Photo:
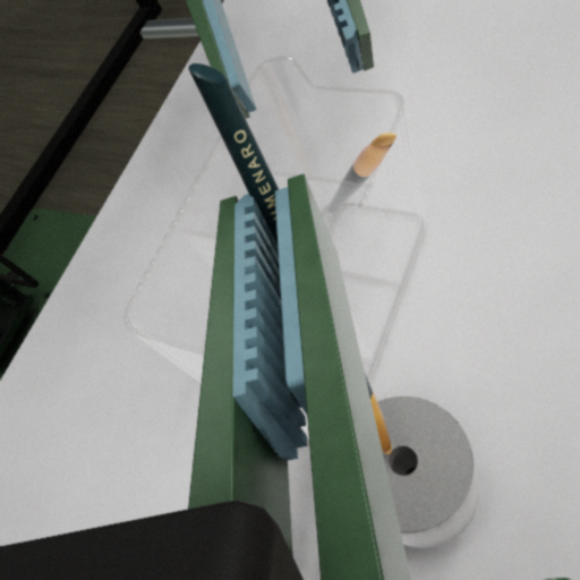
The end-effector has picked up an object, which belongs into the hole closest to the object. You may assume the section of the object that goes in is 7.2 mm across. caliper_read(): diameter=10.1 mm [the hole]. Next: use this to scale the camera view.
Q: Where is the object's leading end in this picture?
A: (389, 454)
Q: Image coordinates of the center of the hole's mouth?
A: (402, 460)
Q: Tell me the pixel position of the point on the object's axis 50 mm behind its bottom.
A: (354, 379)
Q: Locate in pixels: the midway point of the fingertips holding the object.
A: (281, 231)
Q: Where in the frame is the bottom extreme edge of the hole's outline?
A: (404, 475)
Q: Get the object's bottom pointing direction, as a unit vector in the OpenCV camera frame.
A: [0.32, 0.63, 0.71]
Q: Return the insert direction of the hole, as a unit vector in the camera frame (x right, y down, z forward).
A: [0.31, 0.47, 0.83]
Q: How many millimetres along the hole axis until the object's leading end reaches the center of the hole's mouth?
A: 0.3 mm
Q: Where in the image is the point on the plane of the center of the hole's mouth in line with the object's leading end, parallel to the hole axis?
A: (389, 454)
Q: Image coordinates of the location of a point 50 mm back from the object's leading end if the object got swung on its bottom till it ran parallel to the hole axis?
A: (359, 410)
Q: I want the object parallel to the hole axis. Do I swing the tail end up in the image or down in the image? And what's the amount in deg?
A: Down, 11 deg
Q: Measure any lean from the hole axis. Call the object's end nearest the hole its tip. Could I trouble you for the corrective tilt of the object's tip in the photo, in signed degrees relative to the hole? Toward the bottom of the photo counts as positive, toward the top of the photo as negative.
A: -11°
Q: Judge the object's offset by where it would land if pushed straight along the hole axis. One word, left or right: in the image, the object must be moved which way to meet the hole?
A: right
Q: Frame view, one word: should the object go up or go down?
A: down
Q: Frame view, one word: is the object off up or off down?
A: up
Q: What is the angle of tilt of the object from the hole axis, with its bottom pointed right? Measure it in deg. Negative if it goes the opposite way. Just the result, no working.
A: 1
